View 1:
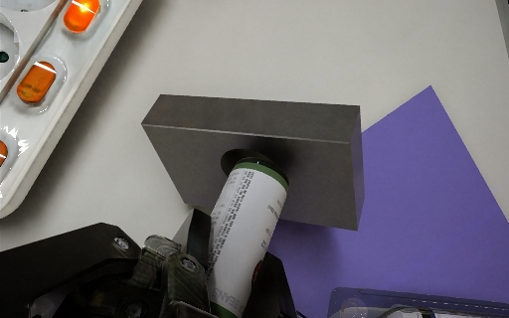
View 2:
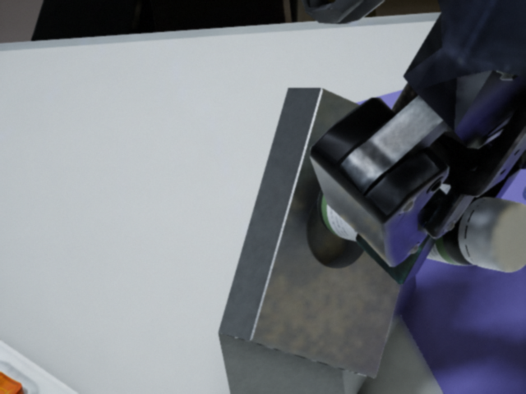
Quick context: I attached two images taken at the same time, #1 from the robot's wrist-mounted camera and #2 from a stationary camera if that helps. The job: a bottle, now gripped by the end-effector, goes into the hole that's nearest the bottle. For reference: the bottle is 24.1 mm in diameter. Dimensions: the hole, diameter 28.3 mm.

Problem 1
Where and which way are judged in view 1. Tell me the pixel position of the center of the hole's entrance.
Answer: (251, 171)
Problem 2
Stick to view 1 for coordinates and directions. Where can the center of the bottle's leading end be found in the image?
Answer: (263, 172)
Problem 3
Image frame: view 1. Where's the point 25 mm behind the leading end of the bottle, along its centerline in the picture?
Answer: (240, 226)
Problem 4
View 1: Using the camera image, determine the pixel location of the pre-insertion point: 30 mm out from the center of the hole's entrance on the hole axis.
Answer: (226, 230)
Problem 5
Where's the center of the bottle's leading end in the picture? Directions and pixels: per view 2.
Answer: (340, 201)
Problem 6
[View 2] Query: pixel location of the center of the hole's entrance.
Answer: (339, 227)
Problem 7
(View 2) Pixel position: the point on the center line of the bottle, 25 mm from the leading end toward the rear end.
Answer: (390, 211)
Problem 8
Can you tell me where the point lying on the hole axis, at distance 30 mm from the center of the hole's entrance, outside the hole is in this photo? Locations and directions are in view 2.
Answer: (395, 234)
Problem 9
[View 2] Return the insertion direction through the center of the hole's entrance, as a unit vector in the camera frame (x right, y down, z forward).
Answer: [-0.57, -0.06, 0.82]
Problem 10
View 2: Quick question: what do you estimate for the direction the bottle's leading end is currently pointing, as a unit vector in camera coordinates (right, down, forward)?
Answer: [-0.62, -0.14, 0.78]
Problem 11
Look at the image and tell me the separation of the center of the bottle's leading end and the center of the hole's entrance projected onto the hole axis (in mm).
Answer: 4.3
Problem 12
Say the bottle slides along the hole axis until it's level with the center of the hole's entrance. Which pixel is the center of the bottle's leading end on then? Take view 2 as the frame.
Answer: (332, 200)
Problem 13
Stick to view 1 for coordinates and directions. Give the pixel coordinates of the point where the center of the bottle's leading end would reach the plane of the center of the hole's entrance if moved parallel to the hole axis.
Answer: (266, 164)
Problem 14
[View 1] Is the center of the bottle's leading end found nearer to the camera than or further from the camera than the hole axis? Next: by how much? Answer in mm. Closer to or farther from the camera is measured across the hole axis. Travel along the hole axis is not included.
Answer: 8.8 mm nearer
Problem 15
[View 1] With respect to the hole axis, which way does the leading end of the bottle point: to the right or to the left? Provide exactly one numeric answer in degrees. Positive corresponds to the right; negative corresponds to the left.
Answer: 0.8
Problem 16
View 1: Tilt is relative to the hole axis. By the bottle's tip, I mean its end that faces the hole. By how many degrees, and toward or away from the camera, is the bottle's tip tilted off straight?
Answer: 5.4 degrees, toward the camera.
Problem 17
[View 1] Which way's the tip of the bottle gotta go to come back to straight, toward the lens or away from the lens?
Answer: Away
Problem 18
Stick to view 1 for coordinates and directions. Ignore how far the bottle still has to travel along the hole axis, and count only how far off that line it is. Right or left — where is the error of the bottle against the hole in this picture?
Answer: Right
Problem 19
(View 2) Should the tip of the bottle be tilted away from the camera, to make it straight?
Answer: Yes
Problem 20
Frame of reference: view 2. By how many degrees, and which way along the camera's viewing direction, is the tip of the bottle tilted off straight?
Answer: 3.8° toward the camera
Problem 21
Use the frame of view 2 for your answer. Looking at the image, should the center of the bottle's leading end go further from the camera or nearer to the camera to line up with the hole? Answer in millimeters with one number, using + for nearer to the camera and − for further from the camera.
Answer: -4.2
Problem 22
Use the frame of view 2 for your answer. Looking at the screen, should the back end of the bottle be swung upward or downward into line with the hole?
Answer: upward
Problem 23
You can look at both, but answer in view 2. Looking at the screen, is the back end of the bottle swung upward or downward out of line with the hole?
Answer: downward
